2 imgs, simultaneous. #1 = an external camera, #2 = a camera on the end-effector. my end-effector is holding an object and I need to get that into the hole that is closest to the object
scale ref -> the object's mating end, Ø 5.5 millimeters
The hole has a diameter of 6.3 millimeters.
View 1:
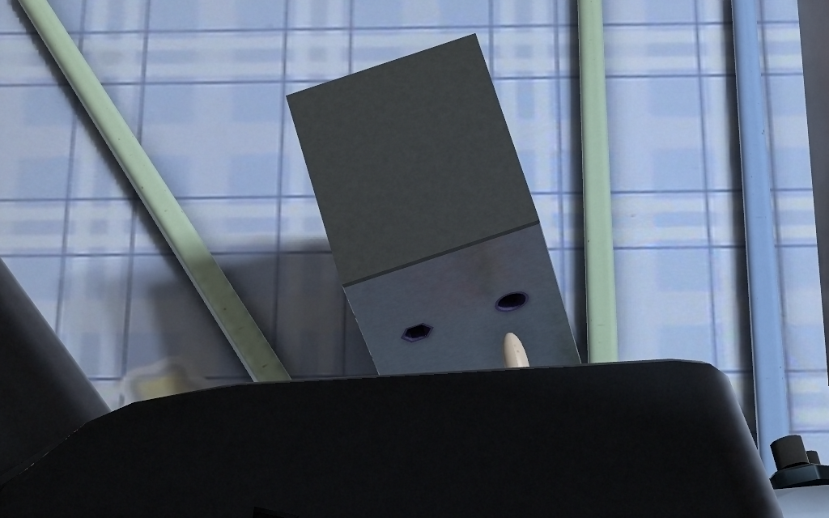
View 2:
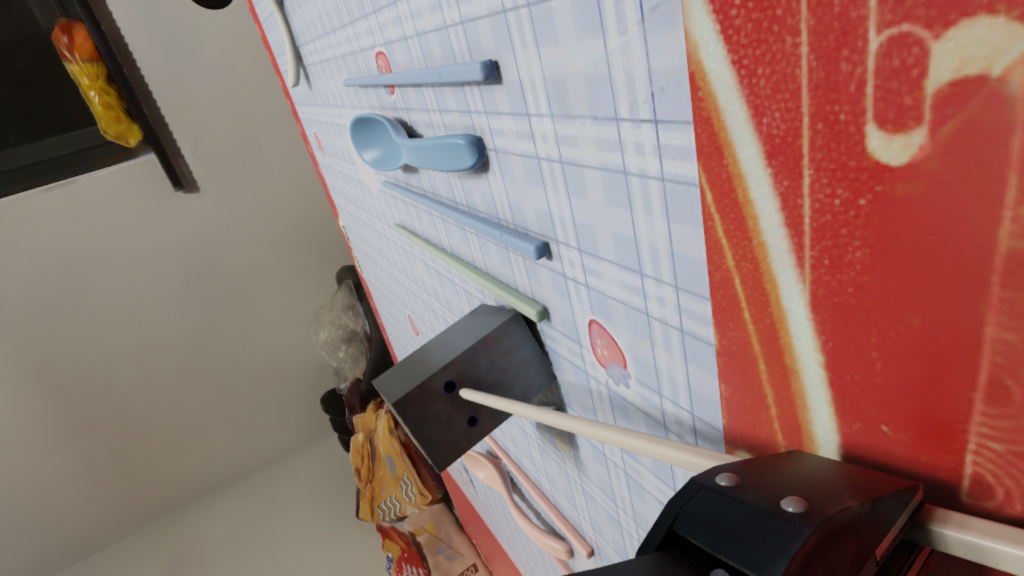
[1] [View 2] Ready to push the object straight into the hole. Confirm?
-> No. Swing the object's back end 12.1 deg left and 2.8 deg down in the image, pivoting on its leading end. Shift the object 3.2 mm left and 1.2 mm up in the image. Then slide it straight in.
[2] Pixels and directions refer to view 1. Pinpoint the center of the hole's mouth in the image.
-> [511, 301]
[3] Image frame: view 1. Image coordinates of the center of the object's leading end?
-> [508, 332]
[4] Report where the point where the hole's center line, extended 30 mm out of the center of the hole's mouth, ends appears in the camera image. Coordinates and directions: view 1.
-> [549, 416]
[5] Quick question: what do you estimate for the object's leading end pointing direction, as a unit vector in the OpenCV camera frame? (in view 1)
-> [-0.22, -0.91, 0.35]
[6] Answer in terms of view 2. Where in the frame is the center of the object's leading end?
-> [460, 391]
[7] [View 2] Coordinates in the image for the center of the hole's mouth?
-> [450, 387]
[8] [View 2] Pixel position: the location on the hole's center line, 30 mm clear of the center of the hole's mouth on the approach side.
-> [471, 401]
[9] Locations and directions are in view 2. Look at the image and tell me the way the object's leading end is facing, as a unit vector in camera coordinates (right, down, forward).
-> [-0.59, 0.00, 0.81]
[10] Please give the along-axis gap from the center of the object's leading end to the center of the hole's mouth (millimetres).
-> 6.0 mm
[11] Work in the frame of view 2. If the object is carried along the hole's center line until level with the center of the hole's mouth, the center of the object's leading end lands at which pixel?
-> [456, 389]
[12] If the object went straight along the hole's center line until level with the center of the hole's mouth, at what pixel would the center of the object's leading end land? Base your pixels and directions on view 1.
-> [501, 310]
